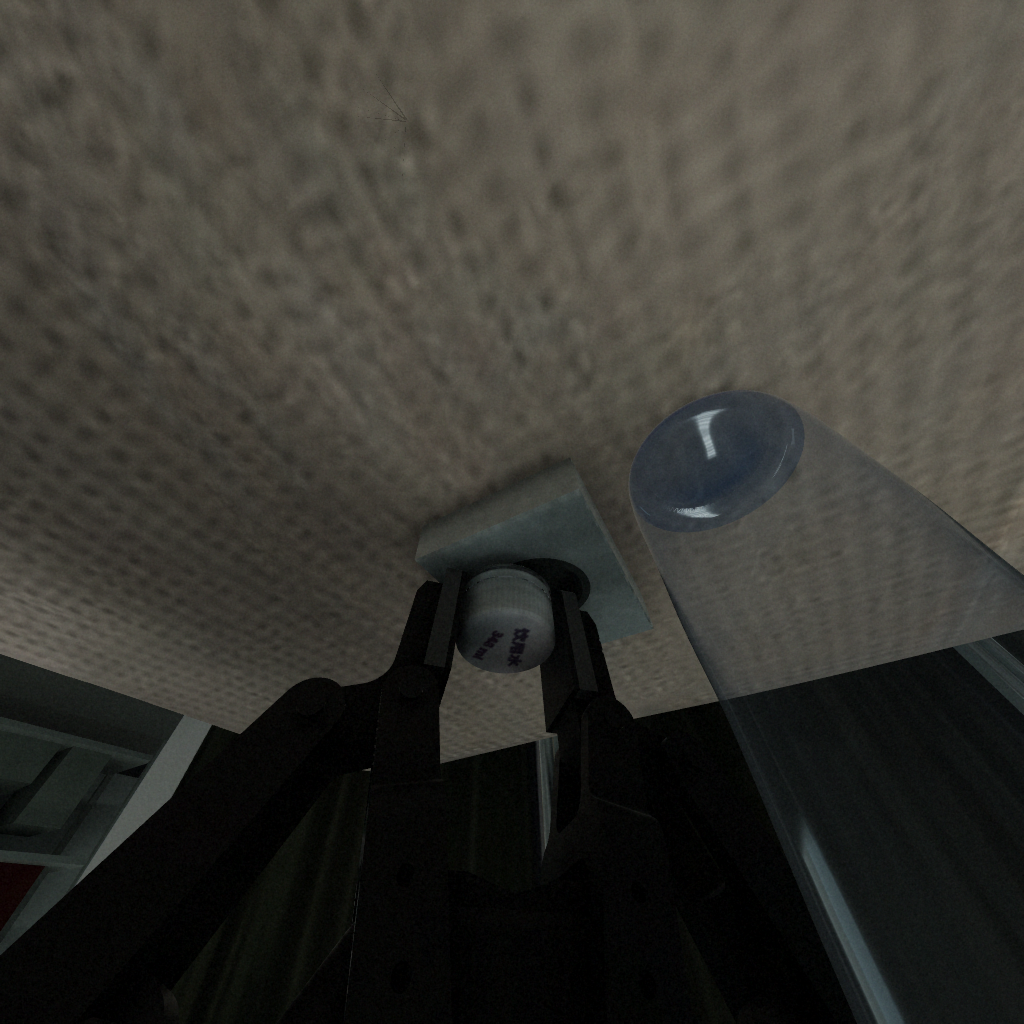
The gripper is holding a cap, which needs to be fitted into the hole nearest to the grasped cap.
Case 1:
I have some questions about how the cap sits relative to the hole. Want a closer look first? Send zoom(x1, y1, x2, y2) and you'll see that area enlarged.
zoom(360, 460, 610, 710)
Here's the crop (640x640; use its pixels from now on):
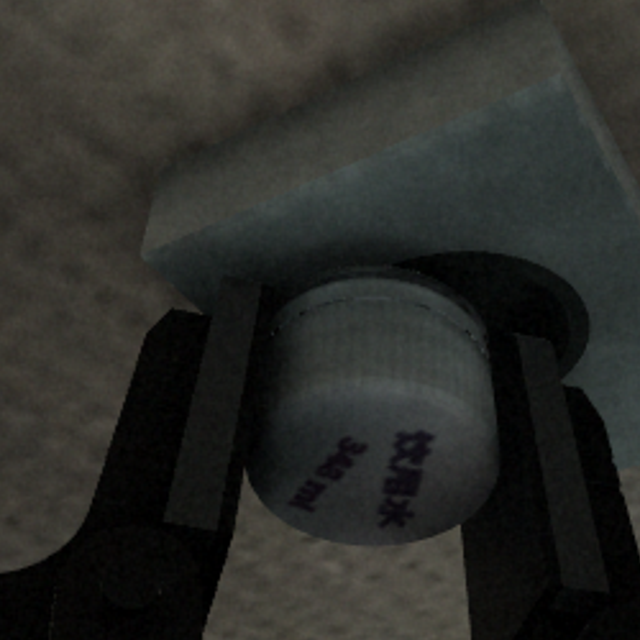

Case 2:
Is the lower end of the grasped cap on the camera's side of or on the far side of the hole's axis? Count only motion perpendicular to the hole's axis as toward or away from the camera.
Camera's side

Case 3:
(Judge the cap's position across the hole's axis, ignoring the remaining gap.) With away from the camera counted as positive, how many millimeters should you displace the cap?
9.1 mm

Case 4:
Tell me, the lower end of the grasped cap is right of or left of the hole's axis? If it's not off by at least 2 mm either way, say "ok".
Left

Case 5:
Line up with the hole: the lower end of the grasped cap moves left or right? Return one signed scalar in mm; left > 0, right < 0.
-11.9

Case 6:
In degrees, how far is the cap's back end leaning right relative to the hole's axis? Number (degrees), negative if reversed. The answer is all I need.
-1

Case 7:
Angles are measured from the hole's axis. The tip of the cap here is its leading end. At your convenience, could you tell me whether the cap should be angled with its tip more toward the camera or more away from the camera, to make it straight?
Toward

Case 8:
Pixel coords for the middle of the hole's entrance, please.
[456, 341]

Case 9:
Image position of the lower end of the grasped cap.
[372, 353]

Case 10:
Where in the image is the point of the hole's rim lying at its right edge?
[570, 335]

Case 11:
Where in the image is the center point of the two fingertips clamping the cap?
[369, 390]

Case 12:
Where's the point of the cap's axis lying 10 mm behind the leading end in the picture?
[370, 412]

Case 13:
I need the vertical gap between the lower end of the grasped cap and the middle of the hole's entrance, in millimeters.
7.8

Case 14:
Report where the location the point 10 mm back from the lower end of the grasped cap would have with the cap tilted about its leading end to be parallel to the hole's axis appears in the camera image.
[373, 419]

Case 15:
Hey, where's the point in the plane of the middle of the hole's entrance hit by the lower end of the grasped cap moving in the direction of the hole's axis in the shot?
[371, 307]

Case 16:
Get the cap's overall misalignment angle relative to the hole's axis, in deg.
7

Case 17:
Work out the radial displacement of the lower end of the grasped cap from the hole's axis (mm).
15.0
